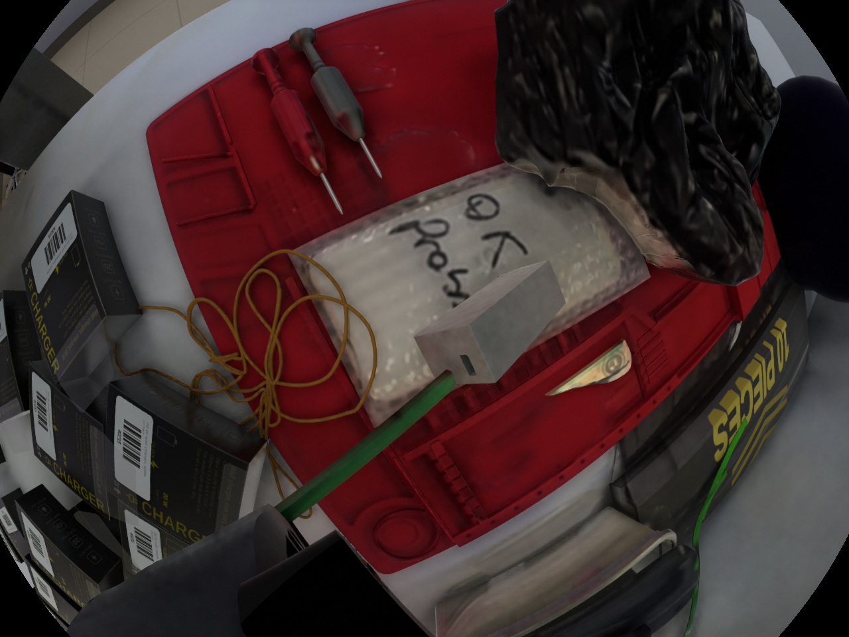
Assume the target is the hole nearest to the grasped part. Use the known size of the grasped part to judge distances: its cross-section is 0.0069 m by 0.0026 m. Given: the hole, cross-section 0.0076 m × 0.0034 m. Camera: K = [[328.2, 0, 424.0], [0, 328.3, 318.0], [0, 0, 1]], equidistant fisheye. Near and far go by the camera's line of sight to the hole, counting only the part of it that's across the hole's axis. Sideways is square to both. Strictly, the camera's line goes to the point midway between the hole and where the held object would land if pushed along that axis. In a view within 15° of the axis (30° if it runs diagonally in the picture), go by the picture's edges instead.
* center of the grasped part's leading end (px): [453, 377]
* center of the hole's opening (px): [468, 365]
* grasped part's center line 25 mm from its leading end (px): [399, 424]
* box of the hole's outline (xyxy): [459, 354, 476, 375]
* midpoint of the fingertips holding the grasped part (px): [259, 526]
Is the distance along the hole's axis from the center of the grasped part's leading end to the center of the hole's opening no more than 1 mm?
no
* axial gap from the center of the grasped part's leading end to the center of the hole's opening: 2.9 mm
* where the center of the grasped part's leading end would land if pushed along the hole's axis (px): [459, 372]
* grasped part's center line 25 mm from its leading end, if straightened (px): [398, 425]
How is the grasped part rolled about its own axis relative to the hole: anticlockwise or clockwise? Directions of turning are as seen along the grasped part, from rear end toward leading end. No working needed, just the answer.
clockwise
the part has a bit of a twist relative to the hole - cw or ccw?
cw
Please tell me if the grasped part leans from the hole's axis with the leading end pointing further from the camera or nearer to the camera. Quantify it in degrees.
1° further
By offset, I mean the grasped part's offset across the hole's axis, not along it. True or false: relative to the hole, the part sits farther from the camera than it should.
True
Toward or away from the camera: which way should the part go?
Toward the camera
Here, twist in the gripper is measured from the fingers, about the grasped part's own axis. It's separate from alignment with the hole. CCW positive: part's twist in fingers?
-24°
